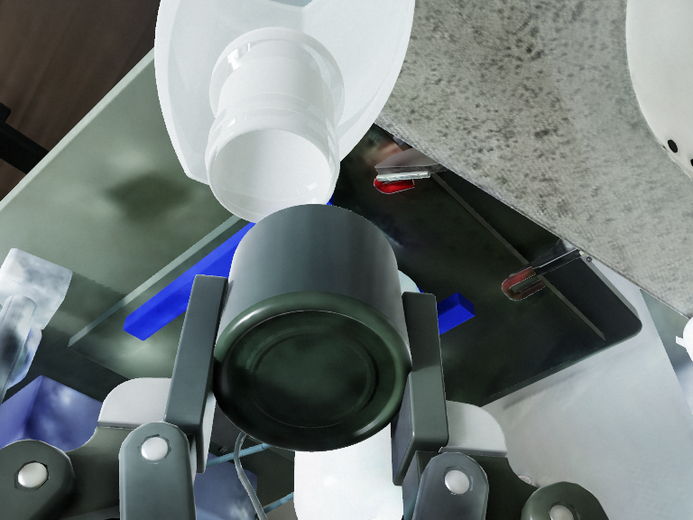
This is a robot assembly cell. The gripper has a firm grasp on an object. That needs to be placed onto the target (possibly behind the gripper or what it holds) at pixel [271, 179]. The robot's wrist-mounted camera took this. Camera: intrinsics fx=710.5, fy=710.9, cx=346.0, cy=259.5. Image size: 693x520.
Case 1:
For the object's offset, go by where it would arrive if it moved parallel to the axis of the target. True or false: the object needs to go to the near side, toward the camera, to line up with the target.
True
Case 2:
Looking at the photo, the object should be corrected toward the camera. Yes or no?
Yes
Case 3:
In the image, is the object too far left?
No
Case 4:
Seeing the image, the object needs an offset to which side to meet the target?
The left
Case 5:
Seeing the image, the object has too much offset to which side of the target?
The right
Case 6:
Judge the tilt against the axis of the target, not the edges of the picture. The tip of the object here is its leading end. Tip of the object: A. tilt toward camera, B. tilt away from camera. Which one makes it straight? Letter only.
A
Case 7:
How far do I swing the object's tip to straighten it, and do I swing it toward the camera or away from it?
15°, toward the camera
